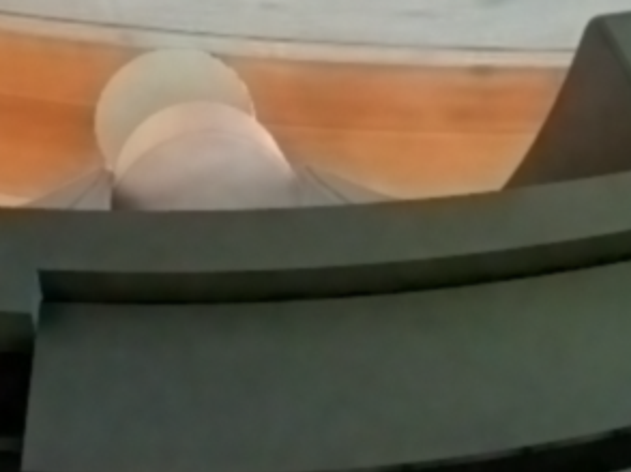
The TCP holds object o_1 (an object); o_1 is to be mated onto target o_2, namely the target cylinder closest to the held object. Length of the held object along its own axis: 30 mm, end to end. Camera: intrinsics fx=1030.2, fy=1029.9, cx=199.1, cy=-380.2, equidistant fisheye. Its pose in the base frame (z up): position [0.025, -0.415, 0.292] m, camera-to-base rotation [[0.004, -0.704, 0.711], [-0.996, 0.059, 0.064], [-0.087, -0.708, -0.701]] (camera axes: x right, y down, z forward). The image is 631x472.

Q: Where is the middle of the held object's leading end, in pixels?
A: (200, 181)
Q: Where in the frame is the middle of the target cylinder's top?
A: (173, 118)
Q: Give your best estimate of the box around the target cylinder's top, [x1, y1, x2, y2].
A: [94, 46, 254, 194]
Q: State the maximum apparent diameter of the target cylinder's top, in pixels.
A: 160 px
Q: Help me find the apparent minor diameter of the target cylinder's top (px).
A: 146 px
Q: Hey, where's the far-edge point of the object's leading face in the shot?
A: (170, 106)
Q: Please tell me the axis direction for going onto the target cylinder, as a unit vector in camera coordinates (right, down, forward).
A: [0.09, 0.71, 0.70]
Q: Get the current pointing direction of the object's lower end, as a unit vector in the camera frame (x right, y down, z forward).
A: [-0.04, 0.31, 0.95]
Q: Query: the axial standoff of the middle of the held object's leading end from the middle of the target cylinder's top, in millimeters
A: 9.3 mm
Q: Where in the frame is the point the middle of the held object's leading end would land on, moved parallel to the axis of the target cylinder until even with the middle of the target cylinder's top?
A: (204, 193)
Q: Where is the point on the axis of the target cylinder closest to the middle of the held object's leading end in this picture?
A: (167, 103)
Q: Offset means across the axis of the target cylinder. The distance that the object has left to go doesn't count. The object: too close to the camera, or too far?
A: Too close
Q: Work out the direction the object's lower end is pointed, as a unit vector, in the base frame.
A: [0.45, 0.11, -0.88]
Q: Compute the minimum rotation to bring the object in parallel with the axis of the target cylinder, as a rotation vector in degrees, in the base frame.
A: [-7, 27, 0]
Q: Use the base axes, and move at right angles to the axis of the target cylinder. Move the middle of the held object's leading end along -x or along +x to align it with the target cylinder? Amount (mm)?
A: +x, 14.7 mm
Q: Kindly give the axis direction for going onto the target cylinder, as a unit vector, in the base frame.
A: [0.00, 0.00, -1.00]
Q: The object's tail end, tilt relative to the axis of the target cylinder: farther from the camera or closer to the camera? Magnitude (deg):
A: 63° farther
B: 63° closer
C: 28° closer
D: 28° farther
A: C
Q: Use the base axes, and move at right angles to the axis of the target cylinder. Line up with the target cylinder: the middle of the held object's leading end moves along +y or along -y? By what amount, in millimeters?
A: +y, 5.8 mm
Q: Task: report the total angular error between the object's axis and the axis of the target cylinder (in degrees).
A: 28°
